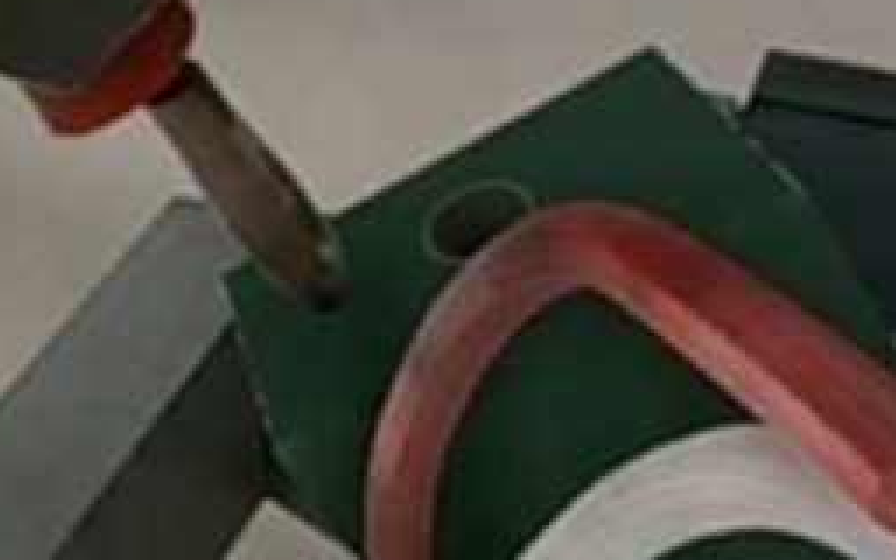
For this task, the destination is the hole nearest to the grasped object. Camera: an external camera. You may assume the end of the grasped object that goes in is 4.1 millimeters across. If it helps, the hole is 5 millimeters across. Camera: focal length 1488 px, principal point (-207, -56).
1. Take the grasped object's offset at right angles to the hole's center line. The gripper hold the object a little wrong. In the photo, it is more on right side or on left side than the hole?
Left side
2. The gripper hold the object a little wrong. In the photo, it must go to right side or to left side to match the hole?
Right side
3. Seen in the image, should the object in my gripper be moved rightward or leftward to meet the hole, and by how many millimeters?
Rightward, 8 mm
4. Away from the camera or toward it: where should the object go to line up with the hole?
Away from it
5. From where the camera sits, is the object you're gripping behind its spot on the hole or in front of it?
In front
